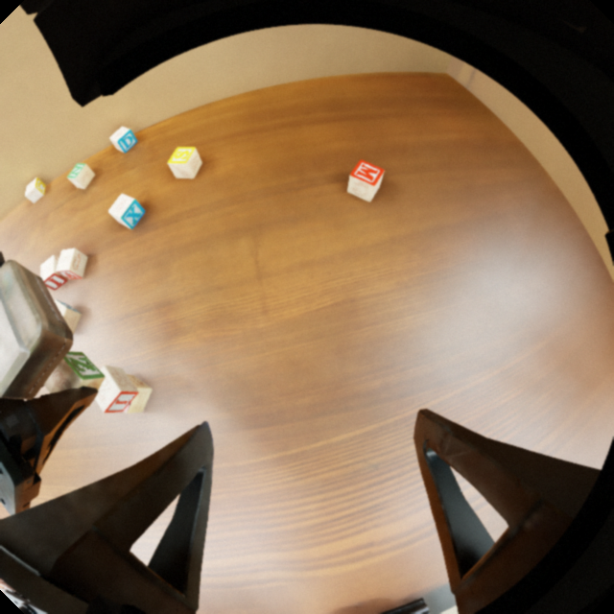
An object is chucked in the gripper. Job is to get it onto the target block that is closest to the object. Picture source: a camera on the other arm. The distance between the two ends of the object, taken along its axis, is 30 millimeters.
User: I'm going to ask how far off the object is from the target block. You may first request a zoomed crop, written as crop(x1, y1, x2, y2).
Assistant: crop(0, 320, 150, 470)
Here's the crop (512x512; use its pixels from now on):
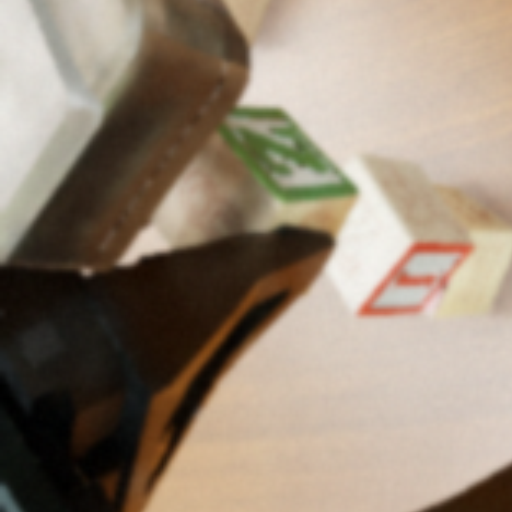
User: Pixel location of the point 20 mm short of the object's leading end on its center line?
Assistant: (239, 206)
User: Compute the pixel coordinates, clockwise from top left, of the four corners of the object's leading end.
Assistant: (281, 106), (364, 193), (310, 295), (230, 207)
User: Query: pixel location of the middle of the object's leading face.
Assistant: (293, 201)
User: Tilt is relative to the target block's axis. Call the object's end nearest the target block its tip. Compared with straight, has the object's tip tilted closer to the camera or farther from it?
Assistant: Farther from the camera.
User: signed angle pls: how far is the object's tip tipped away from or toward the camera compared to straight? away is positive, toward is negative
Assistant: +6°
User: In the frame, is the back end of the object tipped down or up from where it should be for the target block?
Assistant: down
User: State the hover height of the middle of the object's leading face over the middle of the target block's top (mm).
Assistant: 31.6
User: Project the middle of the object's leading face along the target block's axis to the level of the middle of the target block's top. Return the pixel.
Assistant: (376, 209)
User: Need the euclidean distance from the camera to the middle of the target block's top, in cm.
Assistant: 27.3 cm
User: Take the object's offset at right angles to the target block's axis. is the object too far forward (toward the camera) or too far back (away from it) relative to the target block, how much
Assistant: too far forward, 8.2 mm
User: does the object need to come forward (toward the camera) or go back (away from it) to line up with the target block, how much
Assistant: back, 8.2 mm
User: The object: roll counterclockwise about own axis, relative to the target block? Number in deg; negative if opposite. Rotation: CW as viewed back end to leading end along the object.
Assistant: +9
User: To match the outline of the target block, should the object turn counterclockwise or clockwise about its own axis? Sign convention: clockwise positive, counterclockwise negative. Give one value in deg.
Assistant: +9
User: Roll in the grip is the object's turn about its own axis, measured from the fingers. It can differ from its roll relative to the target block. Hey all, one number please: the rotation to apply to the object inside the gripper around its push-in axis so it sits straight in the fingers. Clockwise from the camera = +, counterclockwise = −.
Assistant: 9°
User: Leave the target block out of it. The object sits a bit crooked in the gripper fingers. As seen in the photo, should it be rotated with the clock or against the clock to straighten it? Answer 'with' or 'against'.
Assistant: with
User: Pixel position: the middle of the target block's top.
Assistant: (352, 234)
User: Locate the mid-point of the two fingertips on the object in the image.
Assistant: (280, 198)
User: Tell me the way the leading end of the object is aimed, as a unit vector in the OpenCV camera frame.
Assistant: [-0.09, 0.15, 0.98]
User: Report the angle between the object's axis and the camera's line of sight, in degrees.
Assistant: 39
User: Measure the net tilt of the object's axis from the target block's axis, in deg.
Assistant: 9
